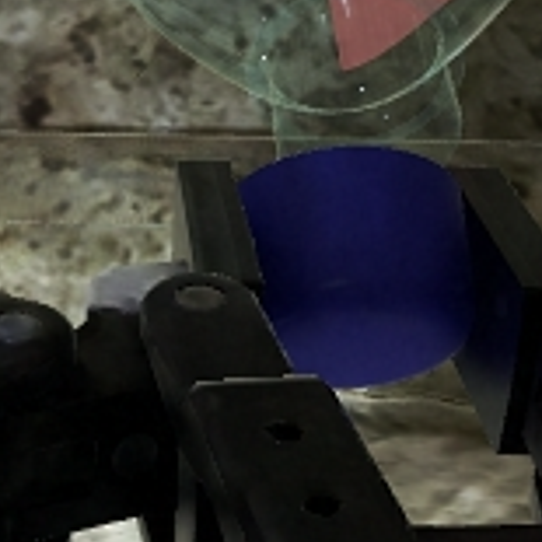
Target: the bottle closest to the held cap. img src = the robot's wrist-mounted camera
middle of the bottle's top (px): [368, 137]
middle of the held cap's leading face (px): [339, 209]
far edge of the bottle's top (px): [379, 200]
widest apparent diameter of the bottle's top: 189 px
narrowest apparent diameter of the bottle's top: 133 px
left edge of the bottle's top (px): [276, 153]
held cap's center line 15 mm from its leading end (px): [350, 313]
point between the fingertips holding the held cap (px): [329, 227]
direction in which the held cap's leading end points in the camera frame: [-0.01, -0.85, 0.53]
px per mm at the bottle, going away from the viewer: 5.2
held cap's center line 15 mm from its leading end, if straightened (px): [354, 298]
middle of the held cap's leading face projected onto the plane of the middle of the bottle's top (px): [328, 142]
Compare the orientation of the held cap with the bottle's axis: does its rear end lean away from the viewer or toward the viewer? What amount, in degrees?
12 degrees away
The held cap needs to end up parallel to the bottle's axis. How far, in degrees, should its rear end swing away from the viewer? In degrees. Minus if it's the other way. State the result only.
-12
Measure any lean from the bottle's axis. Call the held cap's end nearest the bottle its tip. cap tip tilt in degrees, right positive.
3
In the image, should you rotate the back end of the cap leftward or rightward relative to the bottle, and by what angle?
Rightward, 3°
